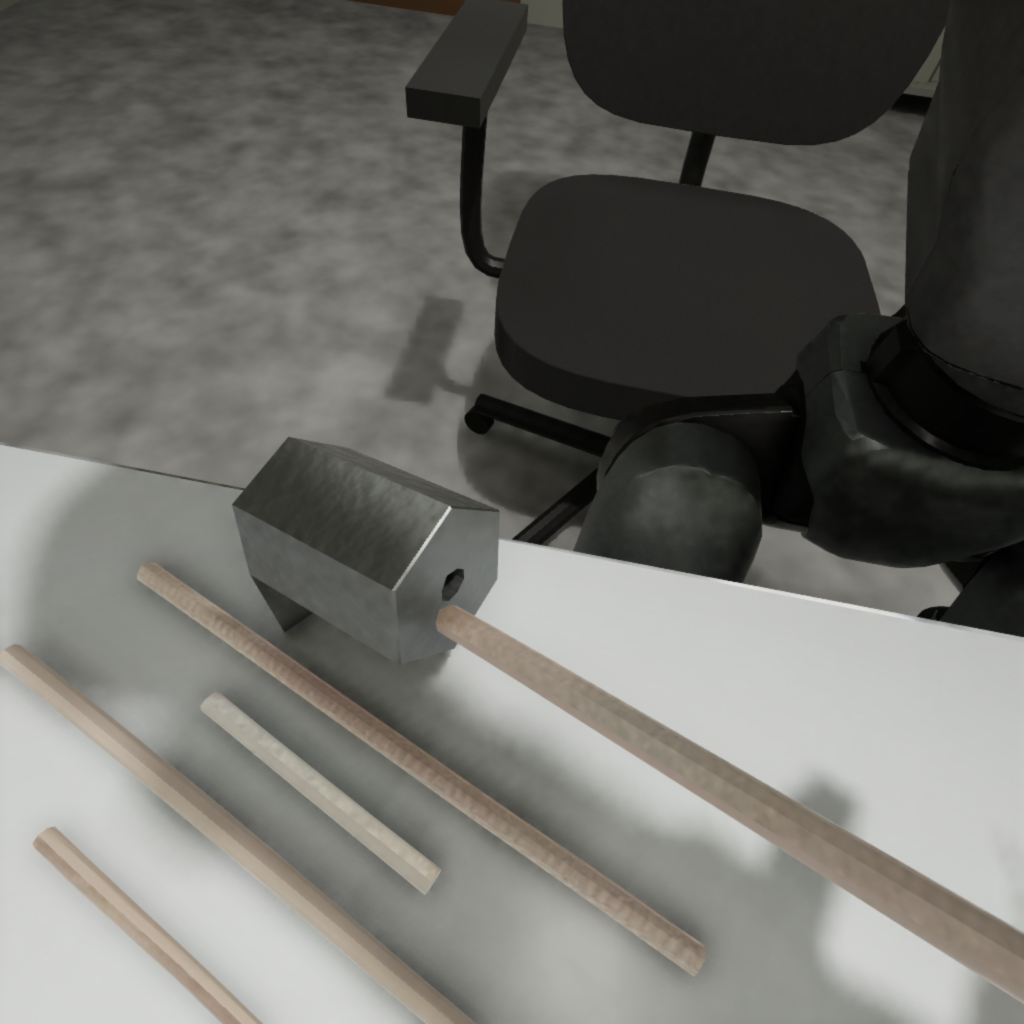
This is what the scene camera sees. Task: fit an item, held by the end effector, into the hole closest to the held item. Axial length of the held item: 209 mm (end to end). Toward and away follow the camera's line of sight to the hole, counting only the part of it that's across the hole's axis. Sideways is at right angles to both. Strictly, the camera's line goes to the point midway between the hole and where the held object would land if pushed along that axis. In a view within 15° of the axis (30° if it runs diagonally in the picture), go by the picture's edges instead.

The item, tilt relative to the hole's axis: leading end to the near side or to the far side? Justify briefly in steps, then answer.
If it were straight, the item would be seen about 62° from end-on
It's seen about 48° from end-on
Its rear end leans 62 - 48 = 14° to the near side, so its leading end points to the far side
Answer: Far side
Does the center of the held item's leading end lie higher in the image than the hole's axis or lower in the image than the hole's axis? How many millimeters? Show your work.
Leading end at (446, 618), hole at (453, 584)
Gap along the axis ≈ 3.4 mm
Pushed straight in, it lands at (434, 611)
Its miss has a component of 32.8 px toward the bottom of the picture
Scale that way ≈ 4.32 px/mm
Offset = 32.8 / 4.32 = 7.6 mm
Answer: Lower, 7.6 mm
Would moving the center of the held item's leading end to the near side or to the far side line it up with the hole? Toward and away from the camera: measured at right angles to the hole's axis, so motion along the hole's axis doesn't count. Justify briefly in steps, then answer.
Leading end at (446, 618), hole at (453, 584)
Gap along the axis ≈ 3.4 mm
Pushed straight in, it lands at (434, 611)
Its miss has a component of 3.2 px to the near side
Scale that way ≈ 2.08 px/mm
Offset = 3.2 / 2.08 = 1.5 mm
Answer: Far side
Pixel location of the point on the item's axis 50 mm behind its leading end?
(627, 726)
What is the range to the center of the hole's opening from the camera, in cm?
14.6 cm
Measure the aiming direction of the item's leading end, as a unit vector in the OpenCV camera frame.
[-0.71, -0.27, 0.65]
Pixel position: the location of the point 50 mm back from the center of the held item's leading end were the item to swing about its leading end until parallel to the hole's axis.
(647, 725)
